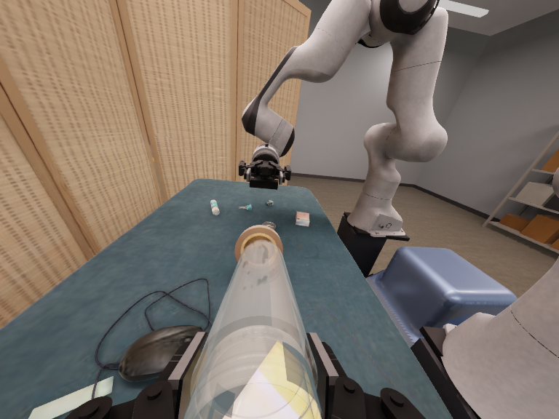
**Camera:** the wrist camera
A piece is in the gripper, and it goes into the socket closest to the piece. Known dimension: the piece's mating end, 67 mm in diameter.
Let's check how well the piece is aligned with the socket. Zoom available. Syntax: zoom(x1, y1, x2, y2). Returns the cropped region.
zoom(40, 109, 350, 419)
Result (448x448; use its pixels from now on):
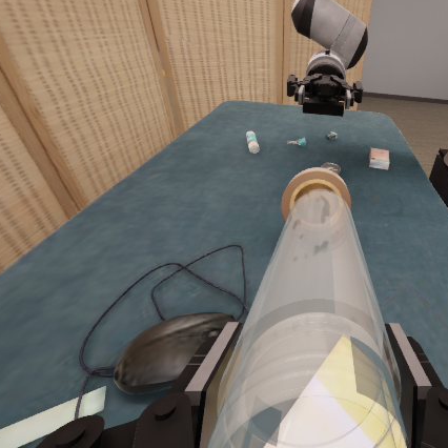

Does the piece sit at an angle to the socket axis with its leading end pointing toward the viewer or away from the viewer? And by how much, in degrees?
toward, 1.2°

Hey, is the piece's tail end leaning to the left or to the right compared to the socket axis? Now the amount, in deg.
left, 0.2°

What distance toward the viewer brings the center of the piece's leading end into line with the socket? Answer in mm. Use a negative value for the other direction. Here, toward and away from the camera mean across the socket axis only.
-21.3

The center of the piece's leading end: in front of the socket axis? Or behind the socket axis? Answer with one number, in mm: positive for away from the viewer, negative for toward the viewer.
-21.3
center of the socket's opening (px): (316,205)
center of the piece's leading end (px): (320,218)
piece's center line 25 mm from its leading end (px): (320,228)
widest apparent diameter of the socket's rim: 46 px
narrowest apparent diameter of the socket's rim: 44 px
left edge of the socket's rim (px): (293,204)
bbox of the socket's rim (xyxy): [293, 183, 339, 227]
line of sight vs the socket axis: 18.0°
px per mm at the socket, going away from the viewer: 0.6
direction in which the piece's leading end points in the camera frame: [-0.09, -0.09, 0.99]

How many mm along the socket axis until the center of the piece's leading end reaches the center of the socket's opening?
Unclear at this size: about 90 to 129 mm. A closer look would help.
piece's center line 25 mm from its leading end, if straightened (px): (320,228)
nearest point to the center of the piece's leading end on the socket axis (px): (313,237)
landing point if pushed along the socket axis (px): (321,191)
